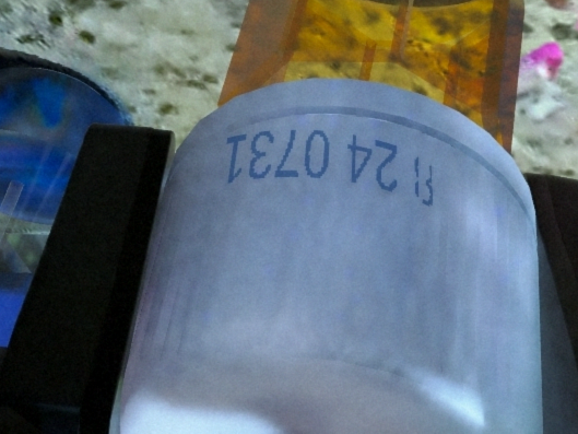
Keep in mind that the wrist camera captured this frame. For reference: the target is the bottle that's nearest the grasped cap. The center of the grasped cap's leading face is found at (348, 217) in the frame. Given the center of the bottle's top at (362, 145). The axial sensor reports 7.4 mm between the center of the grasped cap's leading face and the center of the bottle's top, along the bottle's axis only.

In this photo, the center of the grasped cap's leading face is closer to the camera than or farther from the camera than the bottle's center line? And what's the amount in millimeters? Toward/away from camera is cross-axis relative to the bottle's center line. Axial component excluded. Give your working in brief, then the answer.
Leading end at (348, 217), bottle at (362, 145)
Gap along the axis ≈ 7.4 mm
Pushed straight on, it lands at (363, 146)
Its miss has a component of 0.8 px farther from the camera
Scale that way ≈ 6.99 px/mm
Offset = 0.8 / 6.99 = 0.1 mm
=> 0.1 mm farther
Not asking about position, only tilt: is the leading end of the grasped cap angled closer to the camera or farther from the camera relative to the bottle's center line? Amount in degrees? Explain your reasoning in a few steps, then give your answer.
If it were straight, the grasped cap would be seen about 57° from end-on
It's seen about 48° from end-on
Its rear end leans 57 - 48 = 9° closer to the camera, so its leading end points farther from the camera
=> 9° farther
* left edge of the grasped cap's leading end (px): (163, 185)
